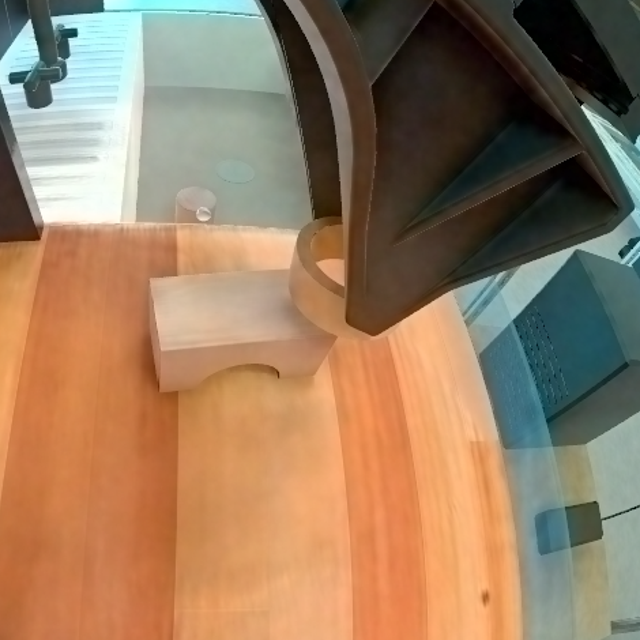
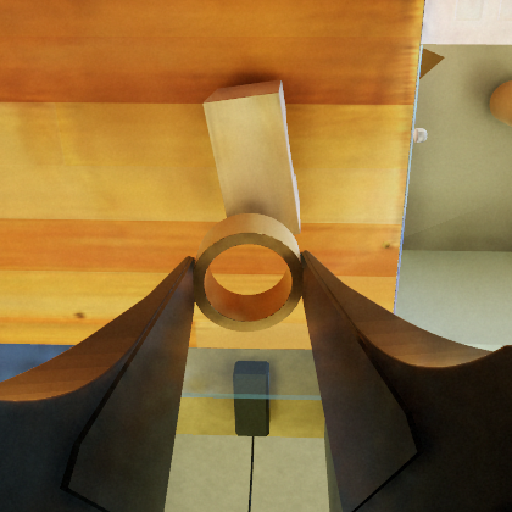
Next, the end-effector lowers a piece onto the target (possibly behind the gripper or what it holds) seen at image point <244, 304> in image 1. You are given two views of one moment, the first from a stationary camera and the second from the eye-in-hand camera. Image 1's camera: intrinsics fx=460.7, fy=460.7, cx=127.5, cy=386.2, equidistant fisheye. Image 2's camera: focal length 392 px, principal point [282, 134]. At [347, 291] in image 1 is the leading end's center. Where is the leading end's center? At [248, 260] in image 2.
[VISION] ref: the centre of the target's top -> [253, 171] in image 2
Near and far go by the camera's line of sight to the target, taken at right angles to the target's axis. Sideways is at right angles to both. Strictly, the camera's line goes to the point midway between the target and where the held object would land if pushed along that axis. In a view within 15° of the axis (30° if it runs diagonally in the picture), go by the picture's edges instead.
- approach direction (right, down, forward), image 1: [0.05, 0.45, 0.89]
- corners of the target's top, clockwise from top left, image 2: [201, 102], [279, 91], [301, 234], [231, 242]
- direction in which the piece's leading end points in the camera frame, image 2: [-0.07, -0.24, 0.97]
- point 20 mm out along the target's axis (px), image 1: [255, 263]
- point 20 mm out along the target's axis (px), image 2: [248, 194]
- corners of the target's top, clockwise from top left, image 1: [148, 277], [314, 266], [340, 334], [159, 351]
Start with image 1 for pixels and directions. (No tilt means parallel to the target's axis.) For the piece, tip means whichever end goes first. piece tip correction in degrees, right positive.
-5
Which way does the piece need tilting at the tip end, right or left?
Left
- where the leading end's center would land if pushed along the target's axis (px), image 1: [336, 312]
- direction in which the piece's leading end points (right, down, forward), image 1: [0.10, 0.53, 0.84]
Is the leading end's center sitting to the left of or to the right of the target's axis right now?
right
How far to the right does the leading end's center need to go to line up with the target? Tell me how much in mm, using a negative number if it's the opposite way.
-29.4
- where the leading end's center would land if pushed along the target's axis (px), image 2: [252, 243]
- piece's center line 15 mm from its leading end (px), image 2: [248, 283]
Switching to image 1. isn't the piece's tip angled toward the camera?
yes
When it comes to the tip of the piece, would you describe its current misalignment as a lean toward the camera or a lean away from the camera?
Toward
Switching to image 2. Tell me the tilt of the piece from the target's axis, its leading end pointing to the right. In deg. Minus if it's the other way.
-5
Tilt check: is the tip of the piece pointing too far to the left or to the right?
left
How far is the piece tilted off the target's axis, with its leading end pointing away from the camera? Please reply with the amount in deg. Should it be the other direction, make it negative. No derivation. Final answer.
+4
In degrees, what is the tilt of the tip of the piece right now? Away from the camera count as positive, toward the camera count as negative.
+4°
